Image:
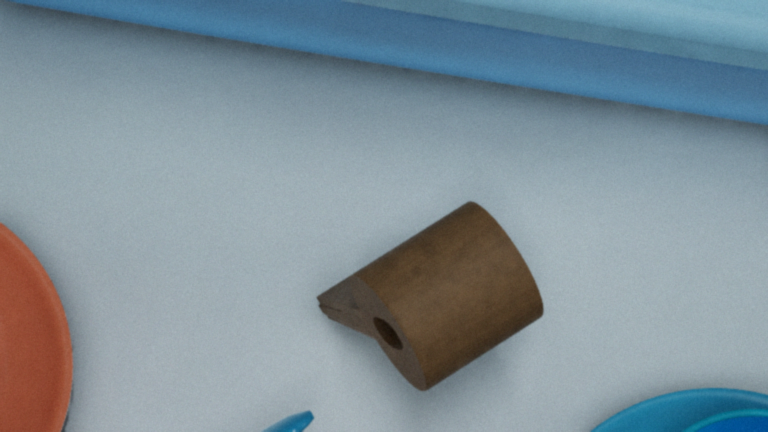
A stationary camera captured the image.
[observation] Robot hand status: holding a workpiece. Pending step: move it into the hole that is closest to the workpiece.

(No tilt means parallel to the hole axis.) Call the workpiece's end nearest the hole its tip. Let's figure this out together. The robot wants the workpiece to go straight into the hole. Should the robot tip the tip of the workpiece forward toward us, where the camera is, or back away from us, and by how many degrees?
Back away from us, 4 degrees.

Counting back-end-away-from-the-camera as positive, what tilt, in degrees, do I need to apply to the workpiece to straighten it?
-4 degrees

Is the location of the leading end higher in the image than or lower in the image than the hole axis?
Lower

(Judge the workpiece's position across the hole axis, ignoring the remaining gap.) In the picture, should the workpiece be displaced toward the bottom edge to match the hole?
No

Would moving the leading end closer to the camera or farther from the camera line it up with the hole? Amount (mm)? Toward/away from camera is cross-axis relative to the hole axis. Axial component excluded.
Farther, 5 mm

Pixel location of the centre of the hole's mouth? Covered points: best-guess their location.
x=387, y=333

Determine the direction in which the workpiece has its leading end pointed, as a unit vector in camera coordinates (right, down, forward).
[0.86, -0.48, 0.16]

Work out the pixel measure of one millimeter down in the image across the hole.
4.3

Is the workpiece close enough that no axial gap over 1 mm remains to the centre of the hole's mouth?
No

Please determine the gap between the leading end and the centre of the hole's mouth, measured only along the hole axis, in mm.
26 mm

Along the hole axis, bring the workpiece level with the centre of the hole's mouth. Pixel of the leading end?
x=406, y=354
